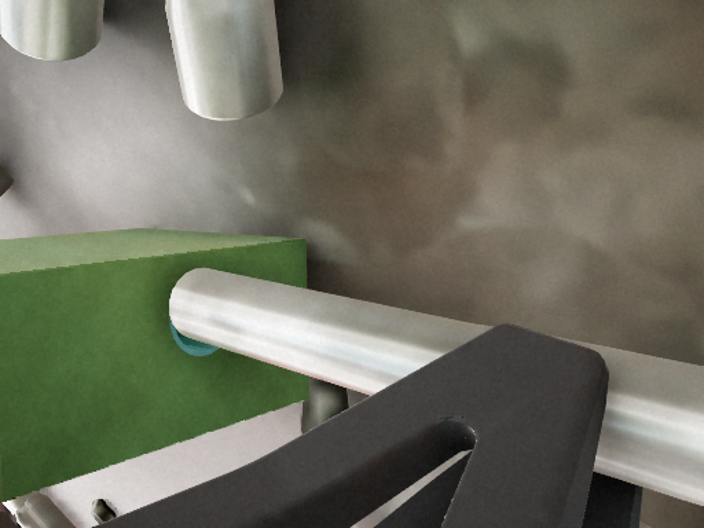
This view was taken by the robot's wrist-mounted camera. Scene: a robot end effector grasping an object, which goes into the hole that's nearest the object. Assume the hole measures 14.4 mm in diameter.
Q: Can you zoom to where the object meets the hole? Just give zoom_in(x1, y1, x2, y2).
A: zoom_in(100, 120, 410, 430)
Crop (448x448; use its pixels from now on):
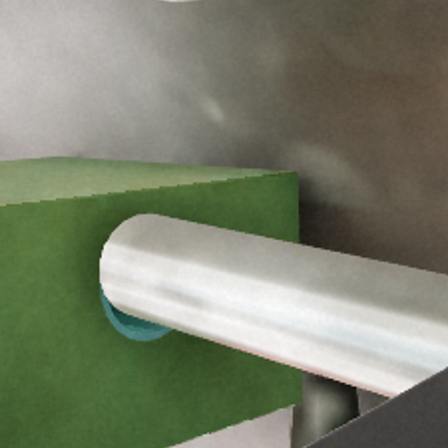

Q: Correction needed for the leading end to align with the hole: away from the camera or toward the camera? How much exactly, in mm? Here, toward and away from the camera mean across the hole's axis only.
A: away, 6 mm

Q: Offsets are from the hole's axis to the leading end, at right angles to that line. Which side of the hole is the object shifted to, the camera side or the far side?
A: The camera side, 6 mm.

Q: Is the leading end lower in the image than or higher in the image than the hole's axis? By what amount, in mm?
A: higher, 2 mm

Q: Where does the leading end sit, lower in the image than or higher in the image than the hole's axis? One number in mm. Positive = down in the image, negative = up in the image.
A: -2

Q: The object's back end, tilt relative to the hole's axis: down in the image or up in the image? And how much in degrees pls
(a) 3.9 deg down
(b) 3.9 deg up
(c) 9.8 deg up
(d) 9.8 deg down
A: a

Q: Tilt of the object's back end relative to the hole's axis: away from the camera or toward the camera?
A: toward

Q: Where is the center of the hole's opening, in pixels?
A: [150, 277]

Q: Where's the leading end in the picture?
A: [137, 262]

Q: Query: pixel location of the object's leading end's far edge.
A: [178, 269]

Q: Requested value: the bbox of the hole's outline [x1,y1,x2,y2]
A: [106, 221, 192, 333]

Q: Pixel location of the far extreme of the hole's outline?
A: [191, 283]

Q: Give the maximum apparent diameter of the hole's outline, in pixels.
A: 112 px

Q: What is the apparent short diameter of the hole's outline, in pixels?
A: 85 px

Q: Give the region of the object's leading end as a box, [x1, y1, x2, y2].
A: [92, 212, 179, 312]

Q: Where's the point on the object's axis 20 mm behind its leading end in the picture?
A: [240, 290]

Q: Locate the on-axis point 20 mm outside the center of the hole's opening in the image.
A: [264, 295]

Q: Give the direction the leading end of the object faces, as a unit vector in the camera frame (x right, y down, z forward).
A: [-0.70, -0.12, 0.70]

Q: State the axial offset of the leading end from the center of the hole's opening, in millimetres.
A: 4 mm

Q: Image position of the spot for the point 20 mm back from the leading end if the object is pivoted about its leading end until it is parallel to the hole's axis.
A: [255, 279]
